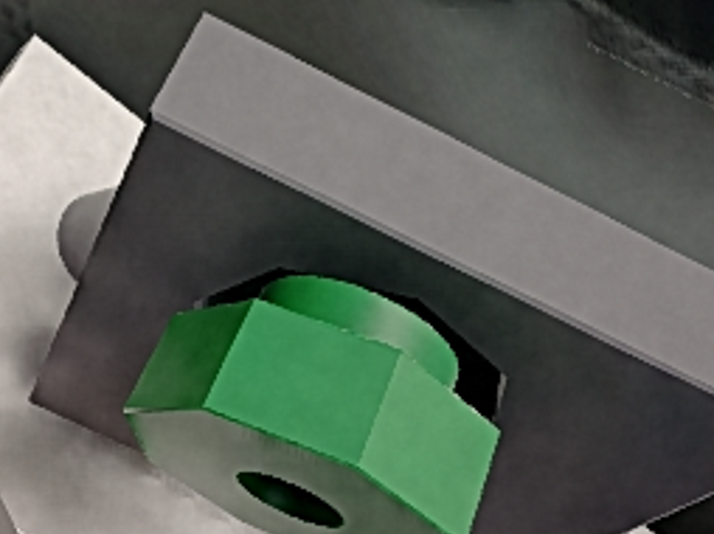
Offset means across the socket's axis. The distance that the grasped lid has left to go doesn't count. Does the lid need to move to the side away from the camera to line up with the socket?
Yes
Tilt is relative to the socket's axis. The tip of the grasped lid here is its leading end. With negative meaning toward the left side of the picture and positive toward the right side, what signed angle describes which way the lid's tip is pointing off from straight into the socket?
+6°
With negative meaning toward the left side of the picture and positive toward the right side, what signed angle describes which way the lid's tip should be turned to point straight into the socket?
-6°
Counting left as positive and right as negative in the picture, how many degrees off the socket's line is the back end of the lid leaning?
6°
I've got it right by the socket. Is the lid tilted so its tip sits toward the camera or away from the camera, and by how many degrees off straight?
Tip toward the camera, 8°
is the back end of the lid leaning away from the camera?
yes
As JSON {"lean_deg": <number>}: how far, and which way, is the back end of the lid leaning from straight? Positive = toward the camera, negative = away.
{"lean_deg": -8}
